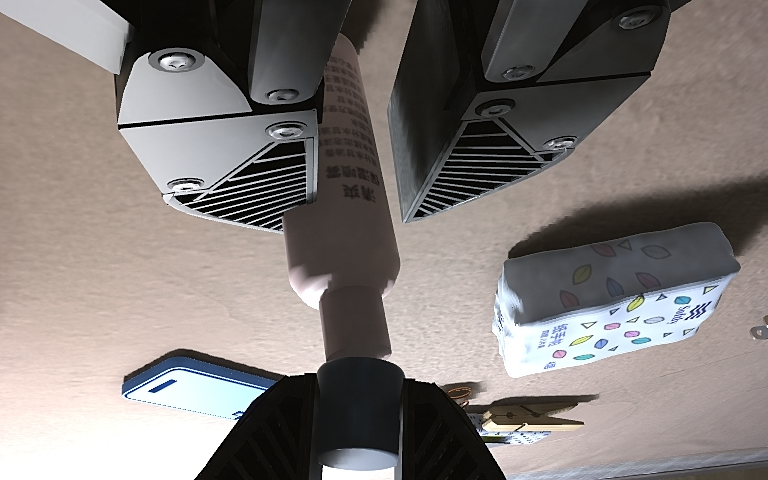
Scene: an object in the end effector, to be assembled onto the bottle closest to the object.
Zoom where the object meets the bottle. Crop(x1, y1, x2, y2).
crop(270, 260, 490, 480)
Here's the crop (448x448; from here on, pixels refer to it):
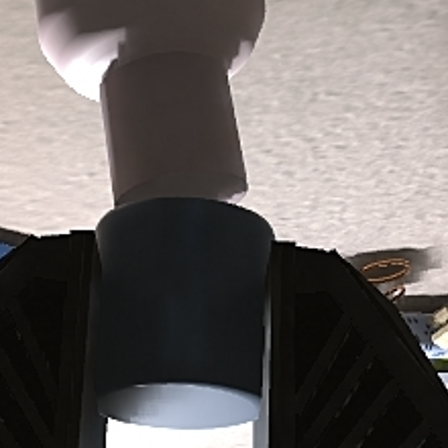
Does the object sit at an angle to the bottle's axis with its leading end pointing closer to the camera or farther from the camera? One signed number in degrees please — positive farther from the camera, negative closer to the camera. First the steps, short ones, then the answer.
If it were straight, the object would be seen about 69° from end-on
It's seen about 68° from end-on
Its back end leans 69 - 68 = 1° closer to the camera, so its leading end points farther from the camera
=> 1
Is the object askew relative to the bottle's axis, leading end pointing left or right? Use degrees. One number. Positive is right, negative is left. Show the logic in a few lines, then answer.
Leading end at [185, 227]
10 mm back along its center line: [180, 345]
If it were straight, that would be at [205, 343]
The difference has a component of 24.9 px left
At about 12.49 px/mm, that's 24.9 / 12.49 = 2.0 mm
Its back end leans asin(2.0 / 10) = 12° that way, so its leading end points right
=> 12
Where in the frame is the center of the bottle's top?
[181, 198]
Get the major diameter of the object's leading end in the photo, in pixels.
181 px
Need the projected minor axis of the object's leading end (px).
67 px
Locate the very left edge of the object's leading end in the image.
[95, 226]
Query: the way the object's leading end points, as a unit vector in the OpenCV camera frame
[0.03, -0.85, 0.53]
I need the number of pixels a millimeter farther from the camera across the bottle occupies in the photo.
4.5
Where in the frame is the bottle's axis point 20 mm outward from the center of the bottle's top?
[221, 435]
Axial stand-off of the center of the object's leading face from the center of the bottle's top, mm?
2.8 mm
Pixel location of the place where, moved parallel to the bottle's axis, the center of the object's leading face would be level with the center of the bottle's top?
[180, 196]
